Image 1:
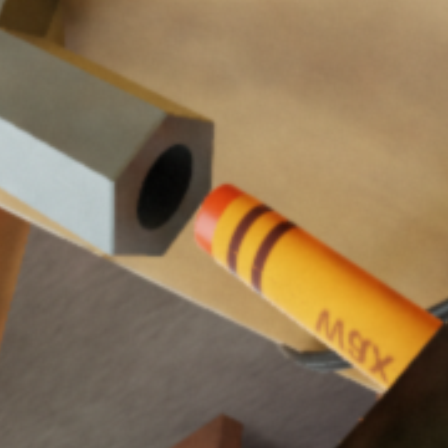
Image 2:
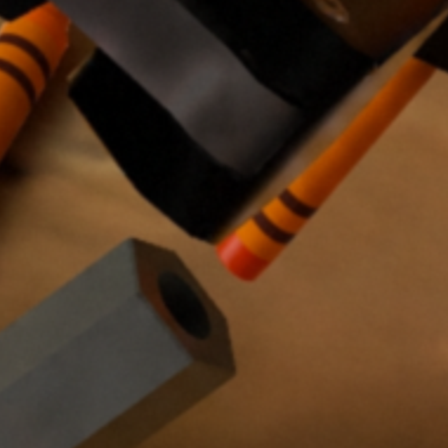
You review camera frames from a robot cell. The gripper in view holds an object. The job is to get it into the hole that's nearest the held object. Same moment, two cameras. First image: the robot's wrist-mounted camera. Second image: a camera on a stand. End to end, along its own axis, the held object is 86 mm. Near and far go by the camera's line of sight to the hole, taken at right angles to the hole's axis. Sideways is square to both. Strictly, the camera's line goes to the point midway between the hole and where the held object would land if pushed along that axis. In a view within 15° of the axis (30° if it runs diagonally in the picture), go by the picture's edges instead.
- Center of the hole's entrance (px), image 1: [165, 187]
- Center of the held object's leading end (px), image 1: [213, 213]
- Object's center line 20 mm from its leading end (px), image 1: [320, 289]
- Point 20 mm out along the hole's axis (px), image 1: [286, 253]
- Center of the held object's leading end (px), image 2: [234, 262]
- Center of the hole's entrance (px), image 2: [184, 305]
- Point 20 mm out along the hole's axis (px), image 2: [305, 216]
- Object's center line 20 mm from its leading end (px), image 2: [331, 149]
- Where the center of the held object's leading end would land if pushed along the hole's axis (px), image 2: [181, 300]
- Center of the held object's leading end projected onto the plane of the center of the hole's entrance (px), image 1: [163, 185]
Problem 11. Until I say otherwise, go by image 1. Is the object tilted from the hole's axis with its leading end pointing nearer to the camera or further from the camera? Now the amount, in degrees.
Further, 12°
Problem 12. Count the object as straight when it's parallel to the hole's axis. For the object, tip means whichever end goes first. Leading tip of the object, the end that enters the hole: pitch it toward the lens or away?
Toward the lens
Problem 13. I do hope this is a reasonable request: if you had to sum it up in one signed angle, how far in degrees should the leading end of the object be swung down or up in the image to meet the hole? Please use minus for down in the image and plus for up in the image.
-5°
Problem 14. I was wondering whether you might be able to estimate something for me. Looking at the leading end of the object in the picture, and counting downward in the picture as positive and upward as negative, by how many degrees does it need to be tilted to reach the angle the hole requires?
+5°
